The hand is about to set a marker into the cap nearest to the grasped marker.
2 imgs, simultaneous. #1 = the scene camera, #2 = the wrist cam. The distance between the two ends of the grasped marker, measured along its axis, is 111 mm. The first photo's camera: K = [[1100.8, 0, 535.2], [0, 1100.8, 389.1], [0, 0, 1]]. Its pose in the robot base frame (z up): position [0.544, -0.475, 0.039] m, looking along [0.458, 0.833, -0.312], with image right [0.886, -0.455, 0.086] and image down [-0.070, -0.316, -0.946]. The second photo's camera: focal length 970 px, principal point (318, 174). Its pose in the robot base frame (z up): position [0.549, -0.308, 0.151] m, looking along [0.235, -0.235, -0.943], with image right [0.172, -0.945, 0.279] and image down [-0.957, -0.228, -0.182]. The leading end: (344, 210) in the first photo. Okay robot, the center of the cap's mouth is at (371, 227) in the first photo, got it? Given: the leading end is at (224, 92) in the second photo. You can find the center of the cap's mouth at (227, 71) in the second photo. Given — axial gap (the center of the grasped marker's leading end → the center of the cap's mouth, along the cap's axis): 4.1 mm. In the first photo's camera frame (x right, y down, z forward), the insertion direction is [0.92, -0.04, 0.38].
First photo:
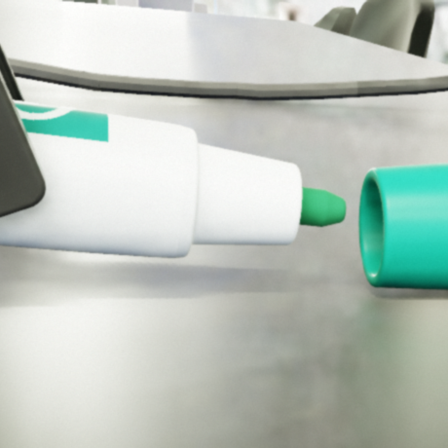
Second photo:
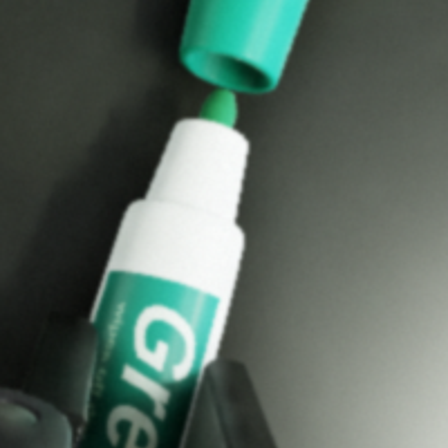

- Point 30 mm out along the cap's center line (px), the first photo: (148, 224)
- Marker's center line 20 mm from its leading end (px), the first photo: (196, 194)
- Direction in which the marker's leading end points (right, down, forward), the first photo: [0.91, 0.04, 0.41]
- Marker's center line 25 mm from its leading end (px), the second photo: (179, 248)
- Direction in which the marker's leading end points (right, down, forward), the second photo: [0.22, -0.91, 0.34]
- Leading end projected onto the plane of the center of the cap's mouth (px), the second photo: (232, 67)
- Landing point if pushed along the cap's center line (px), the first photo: (372, 211)
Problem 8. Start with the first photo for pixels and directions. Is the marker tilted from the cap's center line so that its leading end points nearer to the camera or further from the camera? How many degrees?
1.2° further
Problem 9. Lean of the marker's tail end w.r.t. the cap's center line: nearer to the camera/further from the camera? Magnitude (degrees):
1.2° nearer
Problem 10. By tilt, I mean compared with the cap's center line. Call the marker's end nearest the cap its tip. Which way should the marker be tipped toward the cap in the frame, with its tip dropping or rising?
rising
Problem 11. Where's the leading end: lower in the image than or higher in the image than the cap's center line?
Higher
